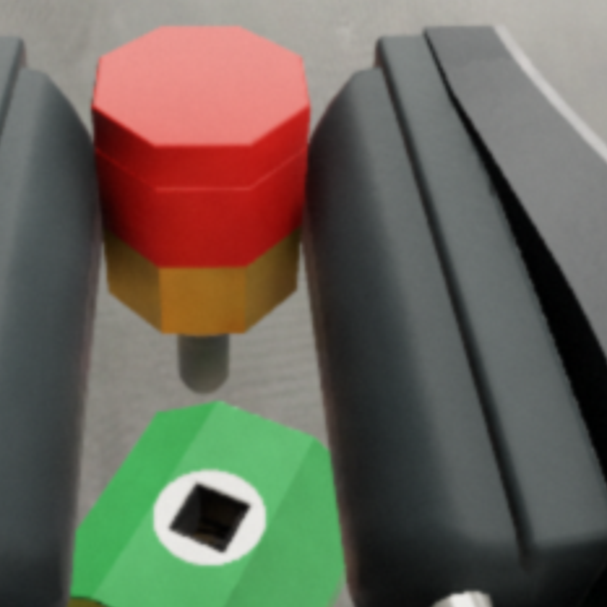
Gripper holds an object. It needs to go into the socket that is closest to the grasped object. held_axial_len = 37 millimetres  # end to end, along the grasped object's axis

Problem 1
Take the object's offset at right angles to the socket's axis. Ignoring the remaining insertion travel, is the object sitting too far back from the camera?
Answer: Yes.
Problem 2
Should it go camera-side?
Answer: Yes.
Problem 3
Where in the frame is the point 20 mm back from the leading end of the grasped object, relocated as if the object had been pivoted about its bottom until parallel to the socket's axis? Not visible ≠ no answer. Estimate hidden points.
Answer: [198, 248]
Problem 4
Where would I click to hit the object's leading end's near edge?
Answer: [204, 400]
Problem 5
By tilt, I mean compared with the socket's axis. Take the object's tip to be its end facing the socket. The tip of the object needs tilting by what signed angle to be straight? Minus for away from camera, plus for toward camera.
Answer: -2°
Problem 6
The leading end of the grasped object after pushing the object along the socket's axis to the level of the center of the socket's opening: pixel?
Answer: [209, 495]
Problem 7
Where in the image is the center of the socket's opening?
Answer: [209, 516]
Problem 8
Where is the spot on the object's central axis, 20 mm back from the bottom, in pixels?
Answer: [202, 241]
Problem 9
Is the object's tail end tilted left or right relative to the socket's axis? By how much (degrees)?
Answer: 1° right
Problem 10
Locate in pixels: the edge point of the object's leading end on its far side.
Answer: [203, 364]
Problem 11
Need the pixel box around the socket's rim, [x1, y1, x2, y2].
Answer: [170, 484, 248, 549]
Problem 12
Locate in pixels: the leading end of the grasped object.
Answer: [204, 382]
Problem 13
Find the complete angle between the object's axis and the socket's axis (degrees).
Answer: 3
